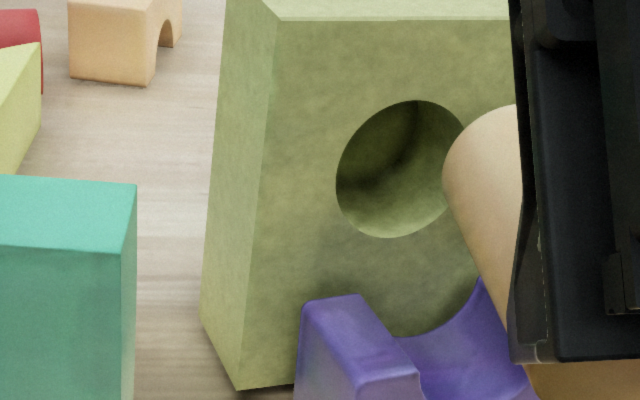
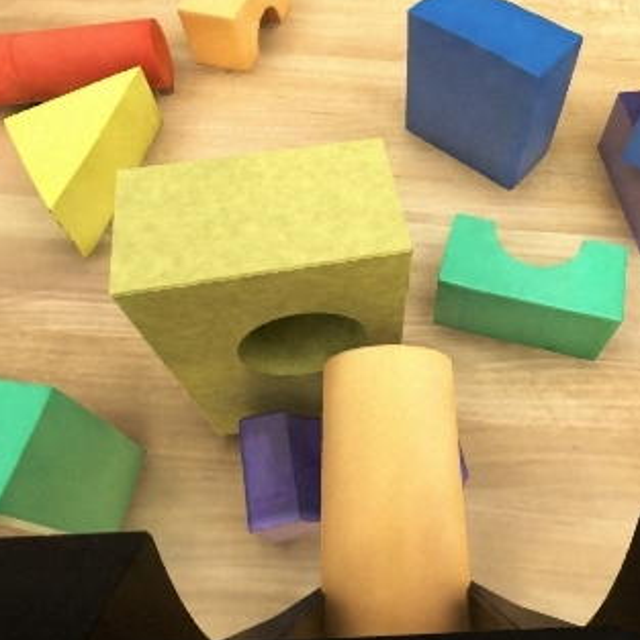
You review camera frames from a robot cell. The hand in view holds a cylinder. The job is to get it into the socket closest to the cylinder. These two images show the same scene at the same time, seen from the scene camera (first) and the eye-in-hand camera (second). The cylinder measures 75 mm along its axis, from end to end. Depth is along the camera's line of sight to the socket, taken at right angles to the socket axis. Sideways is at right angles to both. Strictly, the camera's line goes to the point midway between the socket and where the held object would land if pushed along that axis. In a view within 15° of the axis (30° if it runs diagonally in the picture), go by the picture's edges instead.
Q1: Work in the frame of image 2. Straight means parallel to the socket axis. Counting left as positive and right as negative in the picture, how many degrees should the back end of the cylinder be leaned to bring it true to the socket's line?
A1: -10°
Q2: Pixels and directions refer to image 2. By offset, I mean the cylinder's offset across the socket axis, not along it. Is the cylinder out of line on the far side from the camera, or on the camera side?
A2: On the camera side, 6 mm.
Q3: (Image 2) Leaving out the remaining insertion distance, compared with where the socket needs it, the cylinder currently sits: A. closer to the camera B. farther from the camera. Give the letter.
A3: A
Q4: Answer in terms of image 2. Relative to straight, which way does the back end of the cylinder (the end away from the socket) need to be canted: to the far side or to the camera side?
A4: Camera side
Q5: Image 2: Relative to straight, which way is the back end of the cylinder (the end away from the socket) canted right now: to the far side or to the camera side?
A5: Far side
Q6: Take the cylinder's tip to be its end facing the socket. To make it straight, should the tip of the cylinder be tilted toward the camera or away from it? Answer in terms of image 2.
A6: The tip should be tilted 7° away from the camera.
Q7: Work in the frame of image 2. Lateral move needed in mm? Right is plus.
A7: -24 mm
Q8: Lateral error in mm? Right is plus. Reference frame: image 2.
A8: 24 mm
